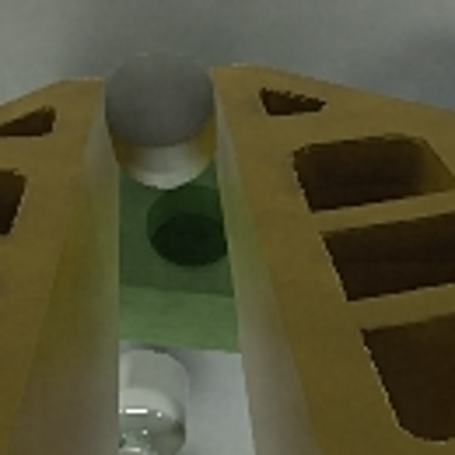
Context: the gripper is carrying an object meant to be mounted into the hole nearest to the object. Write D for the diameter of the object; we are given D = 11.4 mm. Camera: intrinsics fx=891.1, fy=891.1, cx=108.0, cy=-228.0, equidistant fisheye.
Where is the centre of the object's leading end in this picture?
[168, 172]
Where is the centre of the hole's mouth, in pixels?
[192, 224]
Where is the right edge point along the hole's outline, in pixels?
[239, 224]
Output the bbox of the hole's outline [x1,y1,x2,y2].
[145, 184, 239, 267]
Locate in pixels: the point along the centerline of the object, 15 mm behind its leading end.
[161, 114]
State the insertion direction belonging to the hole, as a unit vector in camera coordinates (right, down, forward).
[0.06, 0.79, 0.62]
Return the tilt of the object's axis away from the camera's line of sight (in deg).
24°
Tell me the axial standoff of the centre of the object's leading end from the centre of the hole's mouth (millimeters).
25.7 mm
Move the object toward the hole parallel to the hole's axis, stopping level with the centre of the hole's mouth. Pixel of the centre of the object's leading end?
[169, 249]
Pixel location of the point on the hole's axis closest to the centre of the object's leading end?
[196, 143]
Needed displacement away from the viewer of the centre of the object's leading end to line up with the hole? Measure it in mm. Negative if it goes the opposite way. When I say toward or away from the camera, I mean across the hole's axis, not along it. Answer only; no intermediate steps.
4.0
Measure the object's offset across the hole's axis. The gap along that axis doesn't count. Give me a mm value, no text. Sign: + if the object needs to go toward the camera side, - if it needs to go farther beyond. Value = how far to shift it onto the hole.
-4.0
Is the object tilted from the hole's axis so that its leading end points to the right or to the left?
right
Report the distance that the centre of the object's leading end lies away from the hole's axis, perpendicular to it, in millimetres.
5.1 mm
